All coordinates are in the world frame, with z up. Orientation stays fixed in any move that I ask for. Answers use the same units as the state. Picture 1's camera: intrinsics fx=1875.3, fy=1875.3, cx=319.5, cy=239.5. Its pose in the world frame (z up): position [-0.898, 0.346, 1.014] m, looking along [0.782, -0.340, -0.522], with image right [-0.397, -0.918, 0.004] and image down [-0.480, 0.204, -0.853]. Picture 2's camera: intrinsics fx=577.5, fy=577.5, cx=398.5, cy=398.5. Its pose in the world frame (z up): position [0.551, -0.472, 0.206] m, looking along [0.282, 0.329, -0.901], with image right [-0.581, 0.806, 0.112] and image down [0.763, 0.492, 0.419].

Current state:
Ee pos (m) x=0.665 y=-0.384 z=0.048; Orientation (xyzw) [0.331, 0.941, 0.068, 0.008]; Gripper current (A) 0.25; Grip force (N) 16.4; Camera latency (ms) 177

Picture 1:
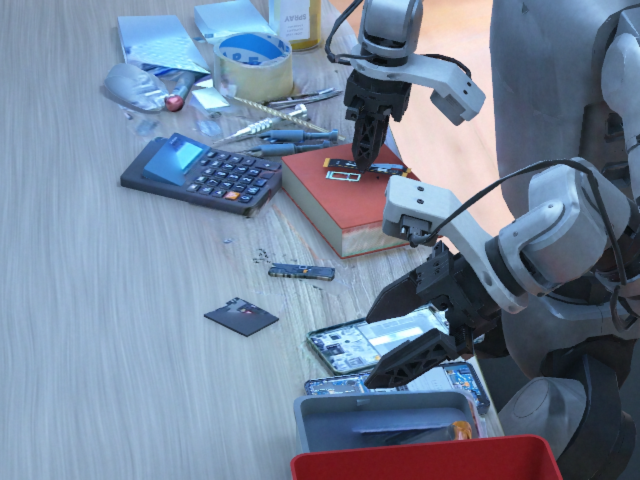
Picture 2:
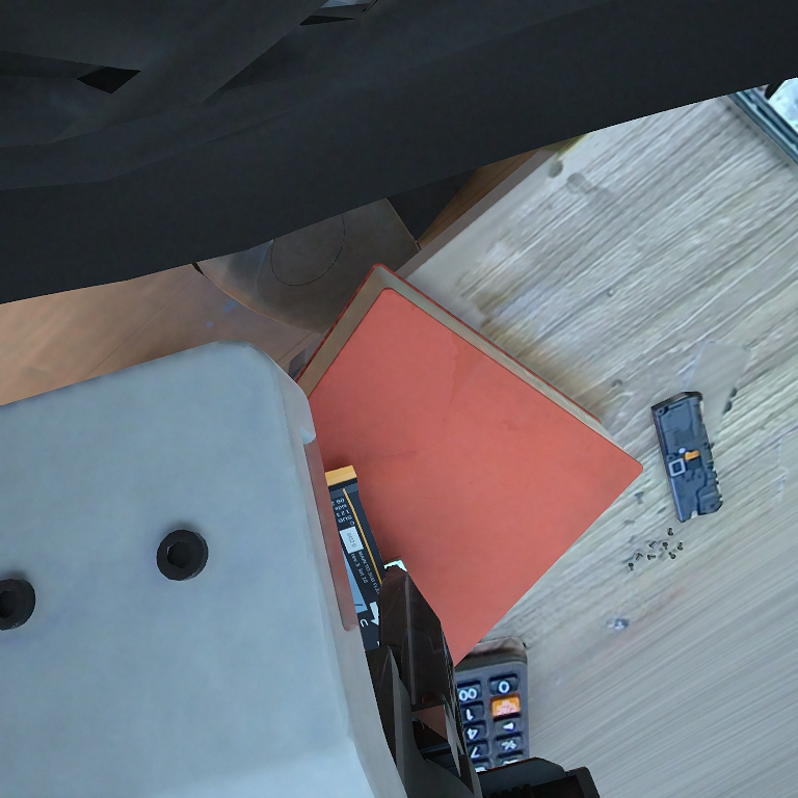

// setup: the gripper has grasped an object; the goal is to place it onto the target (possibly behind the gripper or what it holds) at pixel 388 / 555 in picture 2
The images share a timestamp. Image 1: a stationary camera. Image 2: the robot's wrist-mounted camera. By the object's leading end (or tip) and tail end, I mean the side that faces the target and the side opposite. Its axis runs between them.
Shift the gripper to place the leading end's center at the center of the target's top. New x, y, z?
x=0.659 y=-0.376 z=0.039
